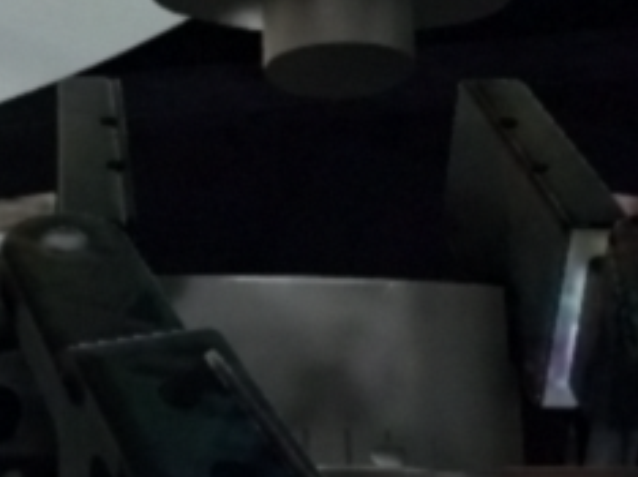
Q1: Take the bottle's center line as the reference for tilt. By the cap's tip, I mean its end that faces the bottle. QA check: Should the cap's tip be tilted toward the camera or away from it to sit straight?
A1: The tip should be tilted 7° away from the camera.

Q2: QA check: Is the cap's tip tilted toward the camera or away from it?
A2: The tip is tilted 7° toward the camera.

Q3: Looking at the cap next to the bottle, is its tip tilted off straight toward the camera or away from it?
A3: Its tip is tilted off toward the camera.

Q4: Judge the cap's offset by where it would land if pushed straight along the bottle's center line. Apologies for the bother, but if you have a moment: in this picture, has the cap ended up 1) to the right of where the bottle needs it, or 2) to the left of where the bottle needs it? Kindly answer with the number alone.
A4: 2

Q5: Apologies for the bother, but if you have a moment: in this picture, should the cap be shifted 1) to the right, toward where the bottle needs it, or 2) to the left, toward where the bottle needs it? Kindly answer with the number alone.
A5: 1
